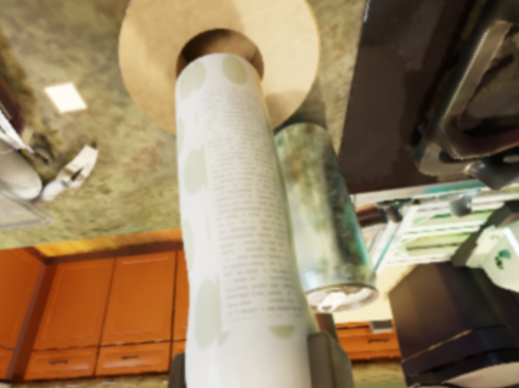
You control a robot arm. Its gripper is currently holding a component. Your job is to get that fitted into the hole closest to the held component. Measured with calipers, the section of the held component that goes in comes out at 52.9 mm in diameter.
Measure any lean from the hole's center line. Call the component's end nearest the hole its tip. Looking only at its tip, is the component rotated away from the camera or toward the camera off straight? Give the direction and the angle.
Toward the camera, 5°

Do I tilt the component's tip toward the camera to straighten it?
No.

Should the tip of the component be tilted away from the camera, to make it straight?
Yes

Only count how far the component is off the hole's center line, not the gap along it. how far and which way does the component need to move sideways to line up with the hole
1.6 mm right

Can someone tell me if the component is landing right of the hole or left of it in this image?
It's landing left of it.

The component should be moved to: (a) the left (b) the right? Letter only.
b

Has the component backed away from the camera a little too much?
Yes

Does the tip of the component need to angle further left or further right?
Further right

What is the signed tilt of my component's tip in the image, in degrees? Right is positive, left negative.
-3°

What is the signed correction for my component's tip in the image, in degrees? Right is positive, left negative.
3°
